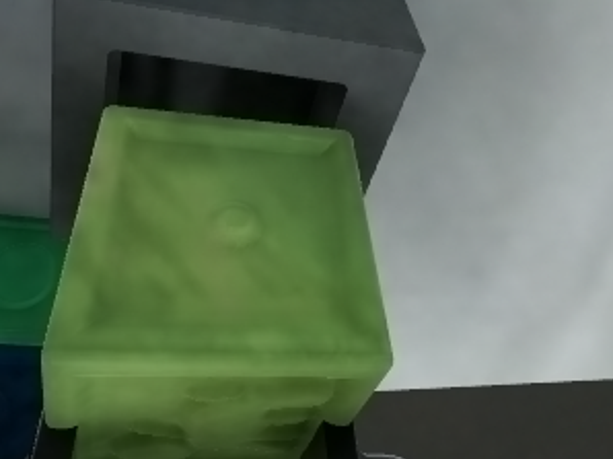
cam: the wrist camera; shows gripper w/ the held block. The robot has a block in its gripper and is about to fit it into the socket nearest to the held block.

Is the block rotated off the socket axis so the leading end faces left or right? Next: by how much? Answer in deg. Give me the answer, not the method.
1° left
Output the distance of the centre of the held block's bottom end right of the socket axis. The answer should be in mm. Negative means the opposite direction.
1
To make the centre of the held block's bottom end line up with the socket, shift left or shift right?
Left
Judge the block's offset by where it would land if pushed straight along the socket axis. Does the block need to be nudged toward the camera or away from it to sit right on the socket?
Toward it
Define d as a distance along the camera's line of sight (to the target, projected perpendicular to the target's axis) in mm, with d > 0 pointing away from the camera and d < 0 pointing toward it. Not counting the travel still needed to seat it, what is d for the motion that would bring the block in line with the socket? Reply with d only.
-3
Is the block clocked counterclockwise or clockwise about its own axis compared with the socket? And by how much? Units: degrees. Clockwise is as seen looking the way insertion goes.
1° counterclockwise
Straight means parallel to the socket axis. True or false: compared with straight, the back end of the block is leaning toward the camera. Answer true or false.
false
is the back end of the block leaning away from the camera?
yes
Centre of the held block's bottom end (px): x=215, y=191
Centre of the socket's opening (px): x=214, y=154
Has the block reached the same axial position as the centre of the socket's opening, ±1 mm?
No
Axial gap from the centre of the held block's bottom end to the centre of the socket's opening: 10 mm
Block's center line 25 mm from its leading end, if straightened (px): x=210, y=279
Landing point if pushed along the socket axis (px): x=217, y=162
